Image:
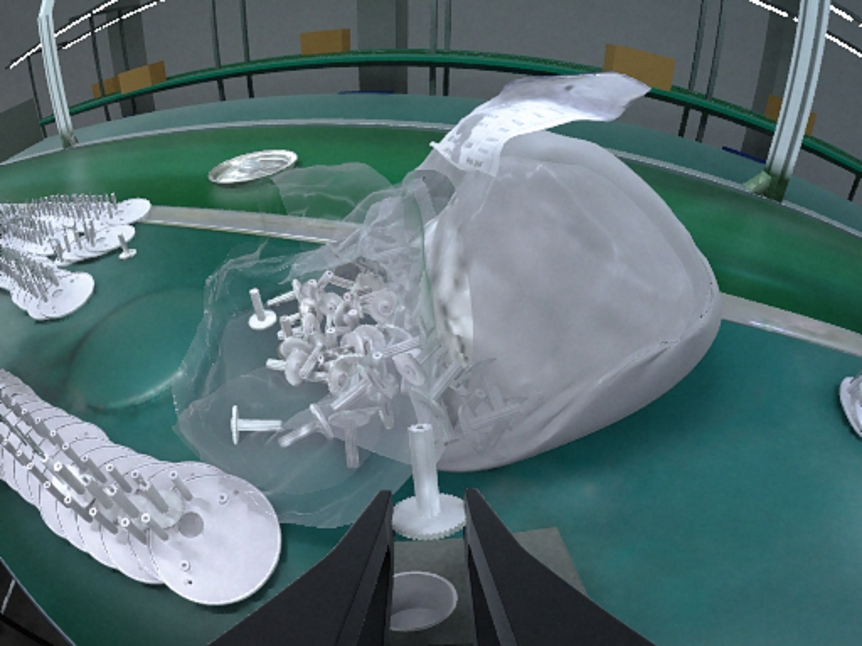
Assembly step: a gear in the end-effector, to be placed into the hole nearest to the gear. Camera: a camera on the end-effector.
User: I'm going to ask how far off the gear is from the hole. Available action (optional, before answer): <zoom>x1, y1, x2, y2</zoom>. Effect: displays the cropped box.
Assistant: <zoom>210, 286, 570, 646</zoom>
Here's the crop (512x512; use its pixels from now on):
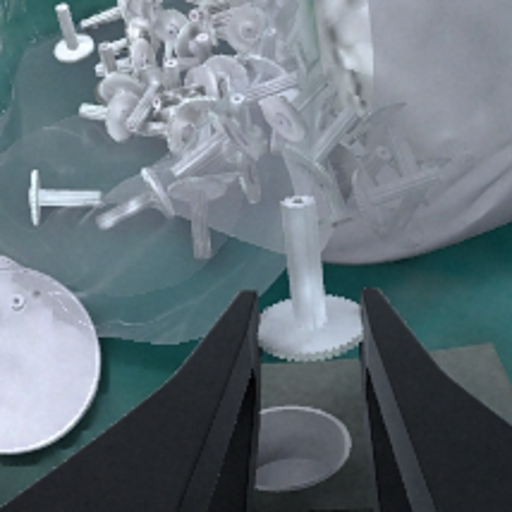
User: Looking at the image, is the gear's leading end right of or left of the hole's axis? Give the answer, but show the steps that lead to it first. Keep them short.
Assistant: Leading end at (311, 334), hole at (284, 445)
Gap along the axis ≈ 28.2 mm
Pushed straight in, it lands at (323, 442)
Its miss has a component of 39.8 px right
Scale that way ≈ 4.85 px/mm
Offset = 39.8 / 4.85 = 8.2 mm
=> right
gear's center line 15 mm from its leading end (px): (304, 265)
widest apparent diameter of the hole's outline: 122 px
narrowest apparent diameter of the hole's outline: 77 px
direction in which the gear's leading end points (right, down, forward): [0.08, 0.99, 0.11]
